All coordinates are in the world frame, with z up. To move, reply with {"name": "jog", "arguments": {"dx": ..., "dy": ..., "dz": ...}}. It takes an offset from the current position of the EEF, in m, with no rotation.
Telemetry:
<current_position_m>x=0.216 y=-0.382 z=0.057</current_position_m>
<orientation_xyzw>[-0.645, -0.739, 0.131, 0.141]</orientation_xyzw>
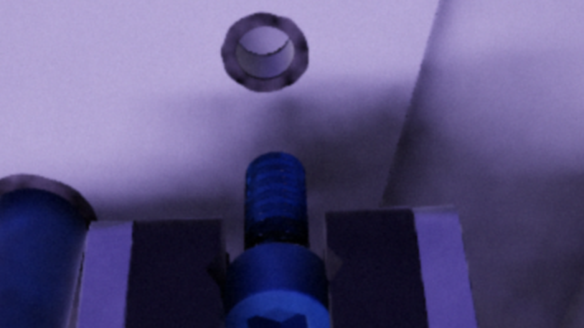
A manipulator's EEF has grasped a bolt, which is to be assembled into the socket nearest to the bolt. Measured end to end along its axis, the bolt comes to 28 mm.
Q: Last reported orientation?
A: [-0.645, -0.739, 0.131, 0.141]

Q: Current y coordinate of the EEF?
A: -0.382 m
